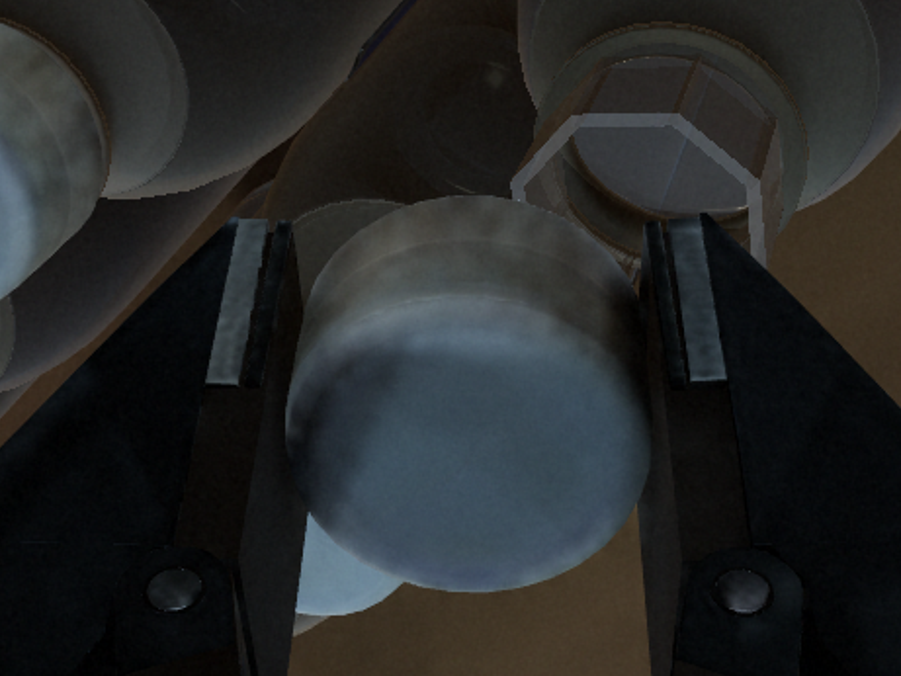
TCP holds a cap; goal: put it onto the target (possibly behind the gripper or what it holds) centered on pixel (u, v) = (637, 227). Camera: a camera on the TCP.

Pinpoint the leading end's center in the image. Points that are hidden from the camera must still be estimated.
(473, 342)

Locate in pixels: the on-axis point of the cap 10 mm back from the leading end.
(470, 405)

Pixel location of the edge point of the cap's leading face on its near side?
(531, 200)

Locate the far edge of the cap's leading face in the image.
(421, 472)

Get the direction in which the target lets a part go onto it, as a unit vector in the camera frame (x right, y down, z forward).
[0.28, -0.47, 0.84]

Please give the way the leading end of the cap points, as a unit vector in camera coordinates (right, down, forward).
[0.03, -0.48, 0.88]

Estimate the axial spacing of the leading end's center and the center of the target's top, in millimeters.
16.8 mm

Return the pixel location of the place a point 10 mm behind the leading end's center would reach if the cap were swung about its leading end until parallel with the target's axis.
(442, 403)

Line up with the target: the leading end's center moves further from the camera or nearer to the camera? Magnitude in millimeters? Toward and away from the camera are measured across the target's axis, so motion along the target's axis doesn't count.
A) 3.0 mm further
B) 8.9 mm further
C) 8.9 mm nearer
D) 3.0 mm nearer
C

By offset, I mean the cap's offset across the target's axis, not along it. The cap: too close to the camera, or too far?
Too far

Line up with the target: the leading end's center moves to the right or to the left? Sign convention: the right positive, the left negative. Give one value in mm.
+9.7

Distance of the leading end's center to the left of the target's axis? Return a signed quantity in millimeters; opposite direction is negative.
+9.7

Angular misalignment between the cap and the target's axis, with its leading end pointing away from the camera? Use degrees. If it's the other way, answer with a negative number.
+6

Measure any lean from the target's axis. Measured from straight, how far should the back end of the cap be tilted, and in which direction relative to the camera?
6°, away from the camera

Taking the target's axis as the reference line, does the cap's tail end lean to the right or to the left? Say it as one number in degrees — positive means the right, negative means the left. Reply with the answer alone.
+14
